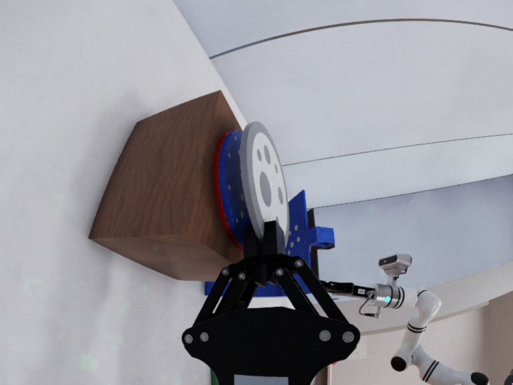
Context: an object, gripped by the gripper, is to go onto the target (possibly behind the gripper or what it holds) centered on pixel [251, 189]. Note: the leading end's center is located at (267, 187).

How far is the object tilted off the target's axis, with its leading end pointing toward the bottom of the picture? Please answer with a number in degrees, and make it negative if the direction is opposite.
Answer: 1

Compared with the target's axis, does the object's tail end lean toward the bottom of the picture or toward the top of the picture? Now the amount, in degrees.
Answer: Up, 1 degree

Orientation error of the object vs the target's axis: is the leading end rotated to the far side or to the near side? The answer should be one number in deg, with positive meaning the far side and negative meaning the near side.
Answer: 1

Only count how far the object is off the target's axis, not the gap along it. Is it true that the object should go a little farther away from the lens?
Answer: Yes

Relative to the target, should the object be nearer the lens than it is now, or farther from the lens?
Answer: Farther
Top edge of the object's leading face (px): (255, 124)
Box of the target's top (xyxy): [224, 130, 268, 251]
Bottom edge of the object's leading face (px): (278, 251)
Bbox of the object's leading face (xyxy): [239, 122, 284, 254]
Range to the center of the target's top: 17.7 cm
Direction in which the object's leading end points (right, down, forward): [-0.93, 0.17, 0.32]
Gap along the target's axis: 15.5 mm
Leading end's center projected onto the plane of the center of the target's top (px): (246, 190)
